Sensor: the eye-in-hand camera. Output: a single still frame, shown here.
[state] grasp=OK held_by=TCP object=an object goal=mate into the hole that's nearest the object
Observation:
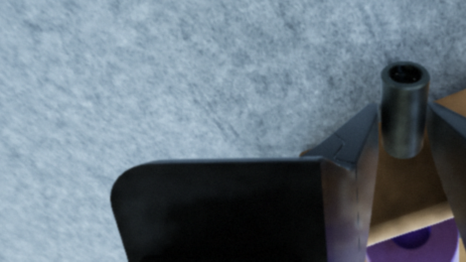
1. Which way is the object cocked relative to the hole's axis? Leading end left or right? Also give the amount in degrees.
6° left
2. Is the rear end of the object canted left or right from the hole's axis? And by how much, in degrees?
6° right
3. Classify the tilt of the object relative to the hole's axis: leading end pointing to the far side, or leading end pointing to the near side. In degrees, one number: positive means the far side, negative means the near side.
9
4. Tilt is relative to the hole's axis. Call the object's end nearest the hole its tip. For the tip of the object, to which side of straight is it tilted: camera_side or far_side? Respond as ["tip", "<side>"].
["tip", "far_side"]
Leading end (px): (402, 141)
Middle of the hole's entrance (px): (409, 225)
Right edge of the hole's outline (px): (430, 224)
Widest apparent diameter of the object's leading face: 42 px
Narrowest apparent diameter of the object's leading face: 33 px
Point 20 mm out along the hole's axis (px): (406, 196)
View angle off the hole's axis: 34°
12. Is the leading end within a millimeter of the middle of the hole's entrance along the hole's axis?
No
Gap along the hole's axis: 53 mm
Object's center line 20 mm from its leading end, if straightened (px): (398, 102)
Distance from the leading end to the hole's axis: 1 mm
